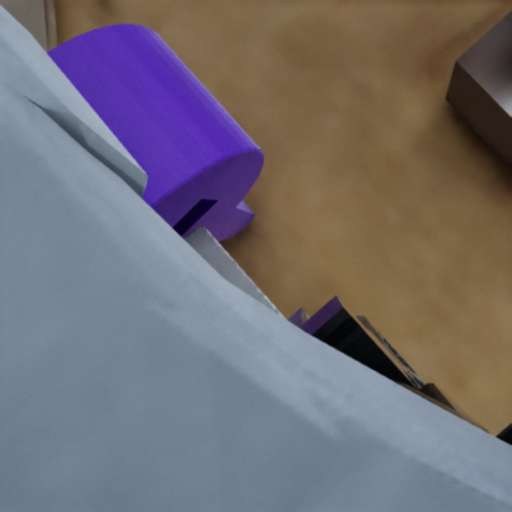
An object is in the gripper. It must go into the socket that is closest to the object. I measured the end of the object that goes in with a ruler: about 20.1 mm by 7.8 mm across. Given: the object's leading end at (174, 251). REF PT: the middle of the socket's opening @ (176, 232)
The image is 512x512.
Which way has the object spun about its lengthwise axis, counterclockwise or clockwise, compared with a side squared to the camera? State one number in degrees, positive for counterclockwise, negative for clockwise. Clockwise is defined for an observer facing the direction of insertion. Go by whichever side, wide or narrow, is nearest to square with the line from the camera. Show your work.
Across its leading end, its midline runs from (146, 276) to (202, 225)
Square to the camera, that would run from (144, 275) to (203, 226)
So it's rolled about 7° counterclockwise
Final answer: 7
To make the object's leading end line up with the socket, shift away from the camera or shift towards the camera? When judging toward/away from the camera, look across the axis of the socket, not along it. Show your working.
Leading end at (174, 251), socket at (176, 232)
Gap along the axis ≈ 2.8 mm
Pushed straight in, it lands at (167, 243)
Its miss has a component of 2.3 px away from the camera
Scale that way ≈ 0.9 px/mm
Offset = 2.3 / 0.9 = 2.6 mm
Final answer: Towards
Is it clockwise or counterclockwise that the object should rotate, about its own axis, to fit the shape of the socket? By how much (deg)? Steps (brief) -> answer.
Across its leading end, its midline runs from (146, 276) to (202, 225)
Matched to the socket, that would run from (149, 276) to (200, 224)
So it's rolled about 13° clockwise
Final answer: Counterclockwise, 13°
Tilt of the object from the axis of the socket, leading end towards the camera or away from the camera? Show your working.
If it were straight, the object would be seen about 78° from end-on
It's seen about 74° from end-on
Its rear end leans 78 - 74 = 4° towards the camera, so its leading end points away from the camera
Final answer: Away
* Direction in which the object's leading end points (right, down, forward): [-0.65, -0.74, 0.18]
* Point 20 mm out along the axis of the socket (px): (226, 291)
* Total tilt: 4°
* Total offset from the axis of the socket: 4.3 mm
